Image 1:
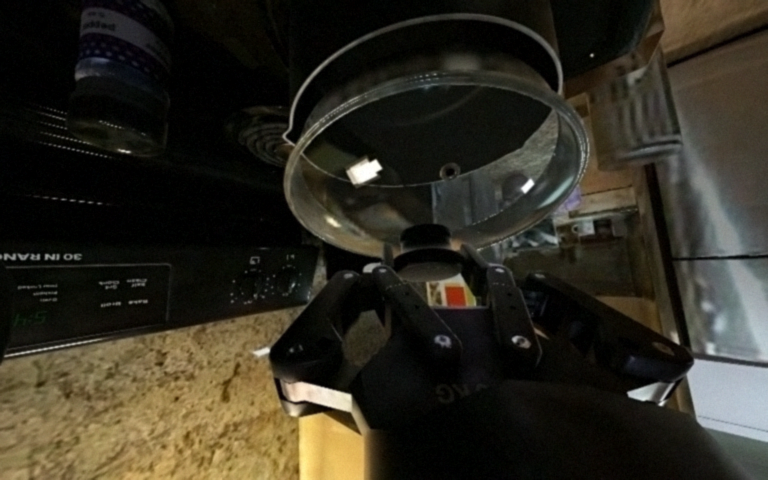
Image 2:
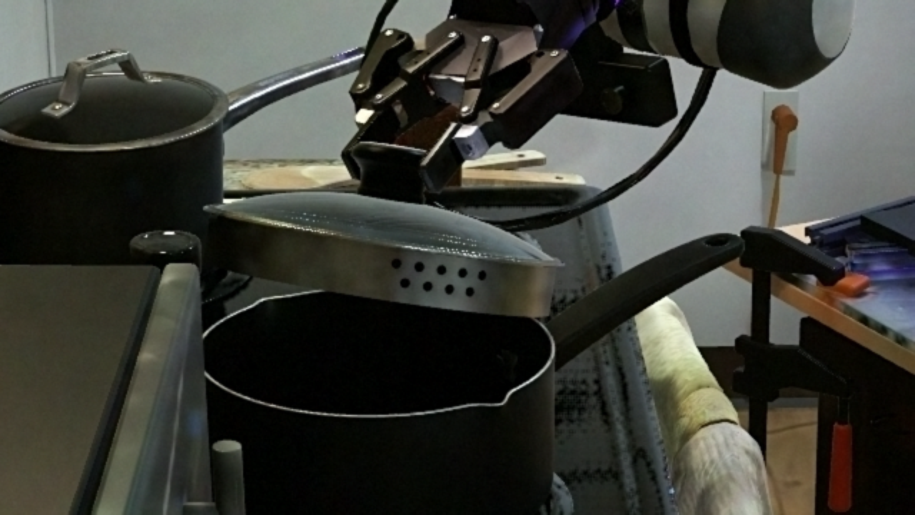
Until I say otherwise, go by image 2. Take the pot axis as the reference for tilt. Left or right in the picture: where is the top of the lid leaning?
Right

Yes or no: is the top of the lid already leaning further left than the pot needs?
no

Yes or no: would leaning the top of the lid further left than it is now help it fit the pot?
yes

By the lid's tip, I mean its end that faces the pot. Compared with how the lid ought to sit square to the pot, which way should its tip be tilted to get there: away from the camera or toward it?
Away from the camera

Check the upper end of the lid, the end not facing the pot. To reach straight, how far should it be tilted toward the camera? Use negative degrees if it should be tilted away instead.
16.5°

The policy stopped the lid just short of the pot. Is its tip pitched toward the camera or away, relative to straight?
Its tip is pitched toward the camera.
